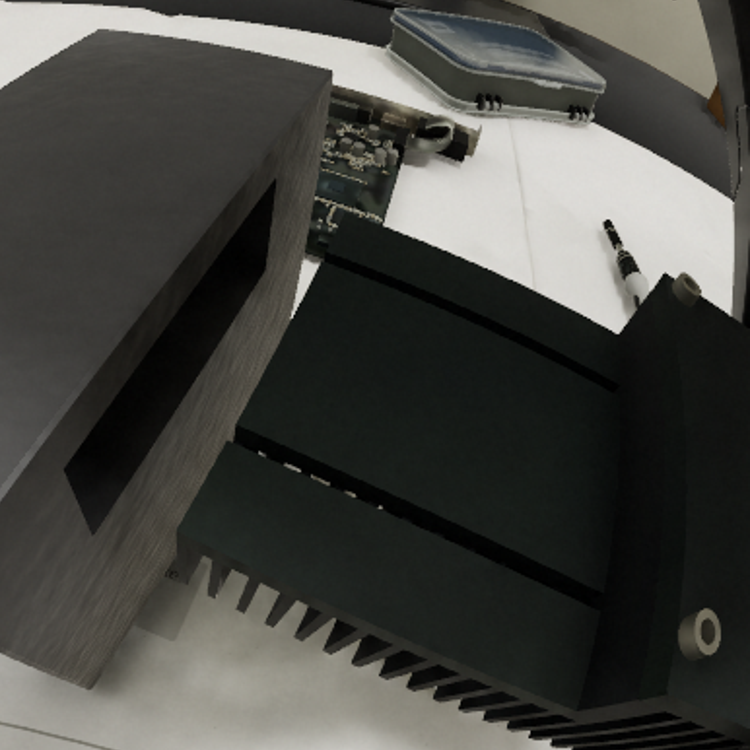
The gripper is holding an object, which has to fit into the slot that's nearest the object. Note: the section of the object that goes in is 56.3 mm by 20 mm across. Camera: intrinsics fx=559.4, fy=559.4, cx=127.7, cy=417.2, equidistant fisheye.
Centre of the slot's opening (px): [194, 340]
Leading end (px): [274, 381]
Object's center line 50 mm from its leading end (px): [585, 524]
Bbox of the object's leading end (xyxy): [175, 212, 345, 580]
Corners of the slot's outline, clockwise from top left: [276, 175], [265, 270], [92, 536], [63, 469]
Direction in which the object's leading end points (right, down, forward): [-0.86, -0.39, 0.34]
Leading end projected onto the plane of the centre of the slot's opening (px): [194, 346]
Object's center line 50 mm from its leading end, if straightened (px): [582, 530]

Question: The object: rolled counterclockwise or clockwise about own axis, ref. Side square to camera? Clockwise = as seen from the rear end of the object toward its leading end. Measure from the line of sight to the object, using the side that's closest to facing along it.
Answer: Clockwise

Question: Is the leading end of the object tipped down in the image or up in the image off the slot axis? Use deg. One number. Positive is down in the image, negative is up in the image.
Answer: 1

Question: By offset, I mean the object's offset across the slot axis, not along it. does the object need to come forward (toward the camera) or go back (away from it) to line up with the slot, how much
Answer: forward, 1.4 mm
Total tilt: 1°
